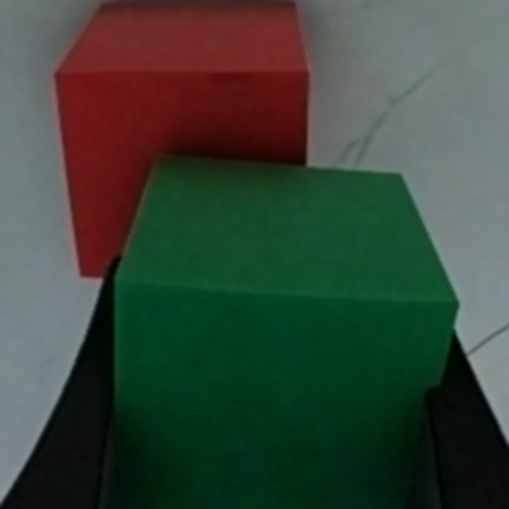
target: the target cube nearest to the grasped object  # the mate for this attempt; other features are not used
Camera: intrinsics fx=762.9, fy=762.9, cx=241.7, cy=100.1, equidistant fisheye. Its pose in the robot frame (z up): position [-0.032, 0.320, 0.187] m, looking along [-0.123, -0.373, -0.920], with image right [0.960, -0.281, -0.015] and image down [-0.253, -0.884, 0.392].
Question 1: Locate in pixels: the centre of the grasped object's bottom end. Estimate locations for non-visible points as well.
(269, 270)
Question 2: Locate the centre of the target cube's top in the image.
(184, 184)
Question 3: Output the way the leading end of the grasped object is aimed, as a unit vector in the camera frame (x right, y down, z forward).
[0.02, -0.29, 0.96]
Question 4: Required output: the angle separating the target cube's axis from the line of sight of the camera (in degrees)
30
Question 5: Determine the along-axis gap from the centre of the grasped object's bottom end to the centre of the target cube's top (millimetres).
3.9
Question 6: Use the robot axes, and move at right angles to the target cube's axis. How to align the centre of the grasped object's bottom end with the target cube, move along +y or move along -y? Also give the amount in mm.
23.1 mm +y
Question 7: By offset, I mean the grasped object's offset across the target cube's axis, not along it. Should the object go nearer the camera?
Yes
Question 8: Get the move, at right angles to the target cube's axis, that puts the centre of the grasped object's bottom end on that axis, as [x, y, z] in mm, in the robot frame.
[-11.7, 23.1, 0.0]
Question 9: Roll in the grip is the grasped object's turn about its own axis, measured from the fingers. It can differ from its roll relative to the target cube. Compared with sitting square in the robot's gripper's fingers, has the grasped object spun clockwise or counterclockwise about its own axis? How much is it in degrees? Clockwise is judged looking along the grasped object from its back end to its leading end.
5° clockwise
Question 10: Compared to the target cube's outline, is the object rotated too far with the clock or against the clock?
with
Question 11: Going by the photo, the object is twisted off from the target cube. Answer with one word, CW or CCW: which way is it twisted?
CW
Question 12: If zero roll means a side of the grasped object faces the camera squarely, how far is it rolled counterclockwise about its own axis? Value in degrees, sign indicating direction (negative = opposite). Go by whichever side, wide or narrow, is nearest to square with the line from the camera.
-7
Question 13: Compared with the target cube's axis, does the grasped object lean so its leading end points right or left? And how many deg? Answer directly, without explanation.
1° right
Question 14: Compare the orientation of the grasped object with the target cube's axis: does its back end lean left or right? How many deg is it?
1° left
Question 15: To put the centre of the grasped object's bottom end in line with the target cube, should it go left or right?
left
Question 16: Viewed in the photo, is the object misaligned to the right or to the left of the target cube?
Right
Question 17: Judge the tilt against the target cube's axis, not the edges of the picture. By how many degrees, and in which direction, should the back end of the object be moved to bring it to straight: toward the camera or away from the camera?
6°, away from the camera
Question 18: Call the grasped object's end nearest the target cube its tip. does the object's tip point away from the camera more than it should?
yes
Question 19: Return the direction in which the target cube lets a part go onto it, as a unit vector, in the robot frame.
[0.00, 0.00, -1.00]
